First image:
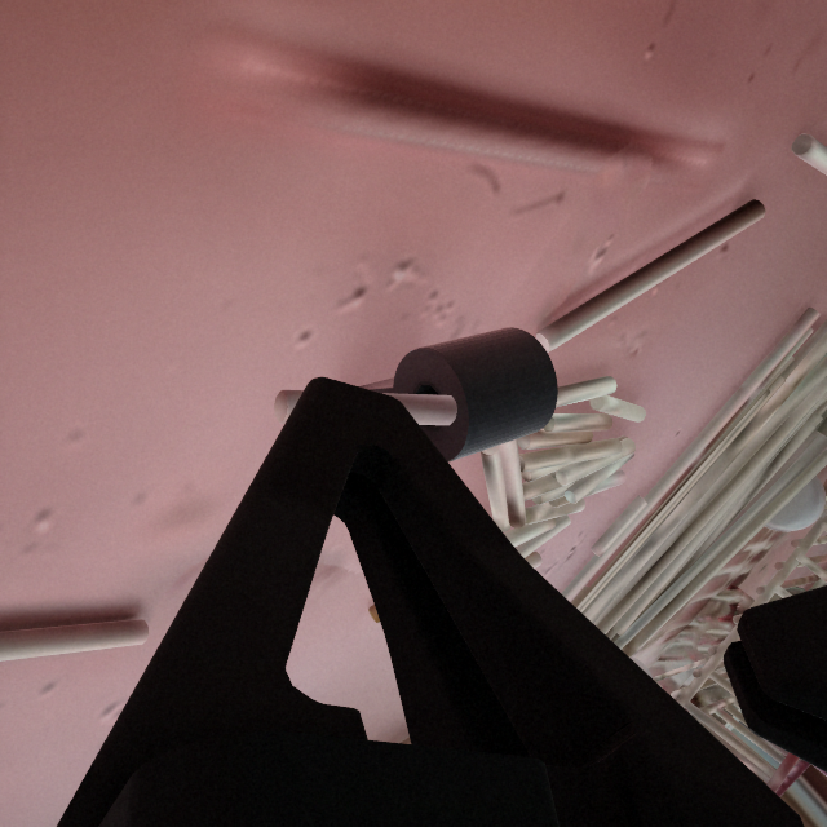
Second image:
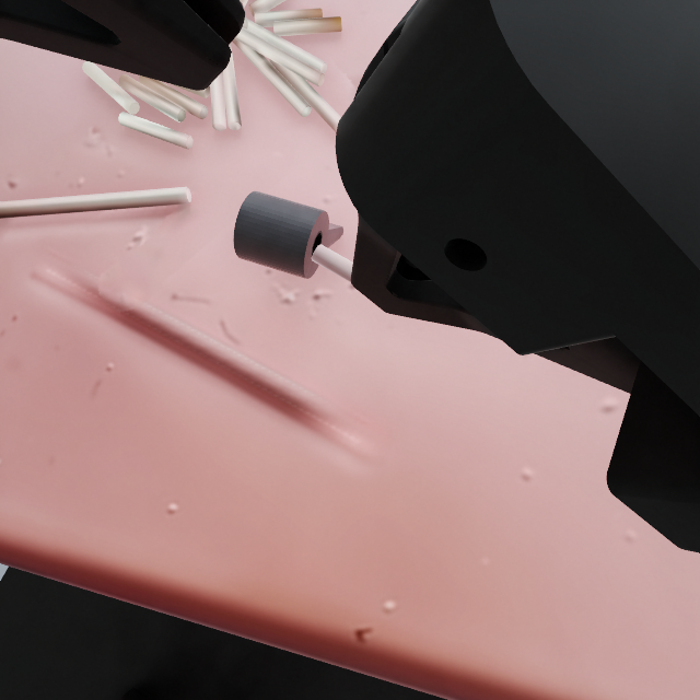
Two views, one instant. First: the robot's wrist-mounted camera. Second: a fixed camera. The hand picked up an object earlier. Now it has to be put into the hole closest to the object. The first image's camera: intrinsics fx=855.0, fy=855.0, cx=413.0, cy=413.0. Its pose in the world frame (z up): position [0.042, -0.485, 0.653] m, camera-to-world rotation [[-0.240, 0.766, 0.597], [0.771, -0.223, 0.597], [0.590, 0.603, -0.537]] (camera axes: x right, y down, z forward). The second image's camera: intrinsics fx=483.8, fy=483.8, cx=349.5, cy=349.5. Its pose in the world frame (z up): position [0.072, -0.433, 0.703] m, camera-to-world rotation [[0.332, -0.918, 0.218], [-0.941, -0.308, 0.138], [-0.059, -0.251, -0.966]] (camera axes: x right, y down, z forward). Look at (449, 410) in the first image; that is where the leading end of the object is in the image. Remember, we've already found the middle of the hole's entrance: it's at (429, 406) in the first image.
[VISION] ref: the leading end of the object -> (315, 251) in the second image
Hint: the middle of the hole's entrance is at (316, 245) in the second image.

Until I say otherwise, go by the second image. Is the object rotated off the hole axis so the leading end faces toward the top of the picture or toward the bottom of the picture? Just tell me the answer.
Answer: up
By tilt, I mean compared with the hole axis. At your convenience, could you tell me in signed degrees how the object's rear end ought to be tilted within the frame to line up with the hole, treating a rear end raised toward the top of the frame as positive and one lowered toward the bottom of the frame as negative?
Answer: +13°
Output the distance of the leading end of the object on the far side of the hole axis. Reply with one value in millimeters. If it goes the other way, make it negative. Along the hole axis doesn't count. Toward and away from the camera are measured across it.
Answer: -7.5
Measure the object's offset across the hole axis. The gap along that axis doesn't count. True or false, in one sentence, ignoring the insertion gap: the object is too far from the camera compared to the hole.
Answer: False, it is not too far from the camera.
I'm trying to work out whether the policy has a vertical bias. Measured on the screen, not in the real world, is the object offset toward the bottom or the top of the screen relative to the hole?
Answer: Bottom
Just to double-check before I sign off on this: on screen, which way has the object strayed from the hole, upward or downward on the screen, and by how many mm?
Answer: Downward, 1.8 mm
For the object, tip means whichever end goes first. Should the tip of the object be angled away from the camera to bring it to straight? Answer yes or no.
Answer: yes
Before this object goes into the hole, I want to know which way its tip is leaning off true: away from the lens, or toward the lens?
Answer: Toward the lens
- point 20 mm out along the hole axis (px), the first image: (332, 434)
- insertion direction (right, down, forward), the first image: [0.77, -0.22, 0.60]
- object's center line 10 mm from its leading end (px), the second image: (346, 269)
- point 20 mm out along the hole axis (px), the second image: (382, 265)
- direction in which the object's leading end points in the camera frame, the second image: [-0.87, -0.49, 0.00]
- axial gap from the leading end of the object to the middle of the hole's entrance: 2.0 mm
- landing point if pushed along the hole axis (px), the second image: (308, 249)
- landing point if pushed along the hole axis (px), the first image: (458, 407)
